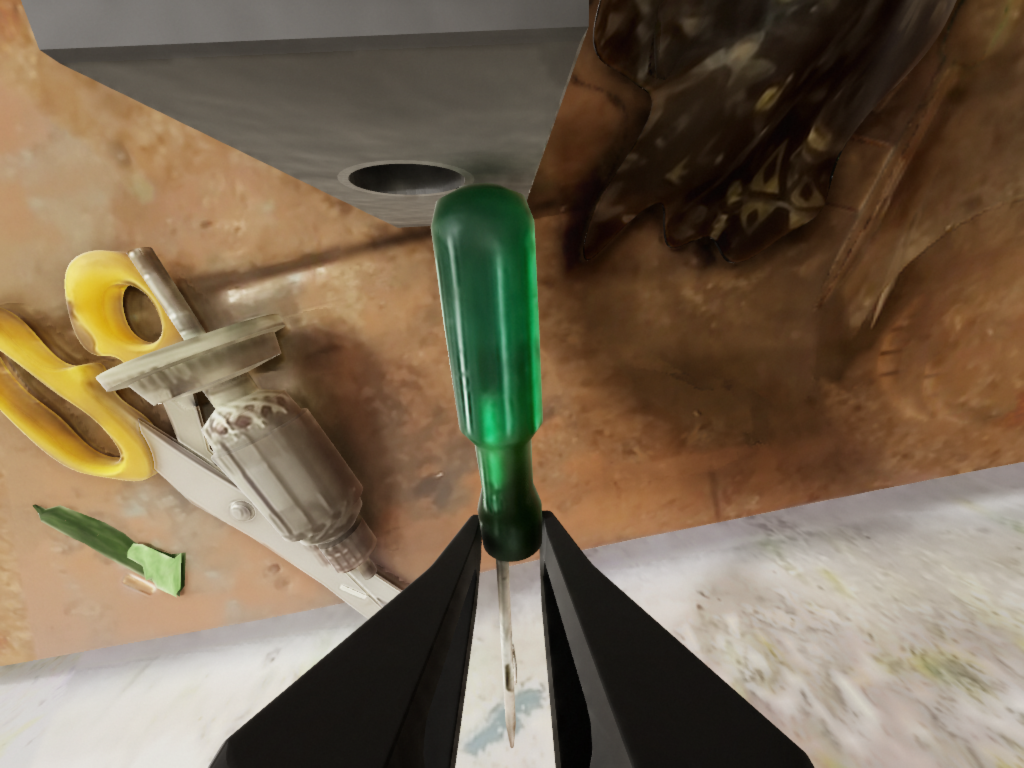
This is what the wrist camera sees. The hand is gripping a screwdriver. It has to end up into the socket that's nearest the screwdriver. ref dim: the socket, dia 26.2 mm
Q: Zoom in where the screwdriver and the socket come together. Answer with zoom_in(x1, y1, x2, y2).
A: zoom_in(240, 0, 810, 570)
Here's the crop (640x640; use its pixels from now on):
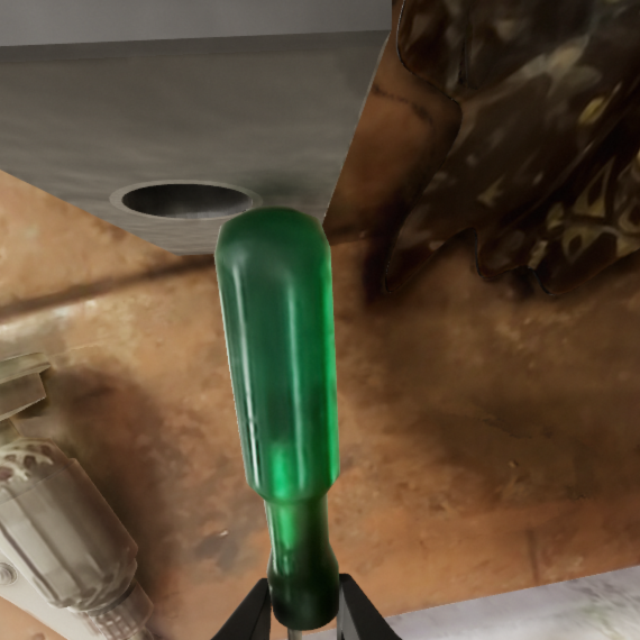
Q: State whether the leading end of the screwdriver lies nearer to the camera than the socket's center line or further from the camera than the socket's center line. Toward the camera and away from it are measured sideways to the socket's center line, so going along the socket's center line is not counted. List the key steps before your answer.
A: Leading end at [268, 209], socket at [189, 203]
Gap along the axis ≈ 3.1 mm
Pushed straight in, it lands at [267, 191]
Its miss has a component of 11.5 px nearer to the camera
Scale that way ≈ 1.42 px/mm
Offset = 11.5 / 1.42 = 8.1 mm
Answer: nearer
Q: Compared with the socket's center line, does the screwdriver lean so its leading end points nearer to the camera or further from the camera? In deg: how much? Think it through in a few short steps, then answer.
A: If it were straight, the screwdriver would be seen about 77° from end-on
It's seen about 78° from end-on
Its rear end leans 78 - 77 = 1° further from the camera, so its leading end points nearer to the camera
Answer: 1 deg nearer
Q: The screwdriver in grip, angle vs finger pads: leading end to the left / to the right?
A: left
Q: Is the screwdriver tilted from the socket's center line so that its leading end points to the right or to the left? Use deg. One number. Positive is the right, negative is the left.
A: -1
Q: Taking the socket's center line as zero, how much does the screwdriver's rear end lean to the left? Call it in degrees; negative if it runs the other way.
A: -1
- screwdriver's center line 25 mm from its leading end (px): [280, 338]
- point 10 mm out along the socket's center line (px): [196, 255]
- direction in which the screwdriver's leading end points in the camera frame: [-0.07, -0.95, -0.31]
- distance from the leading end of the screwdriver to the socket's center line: 17.7 mm
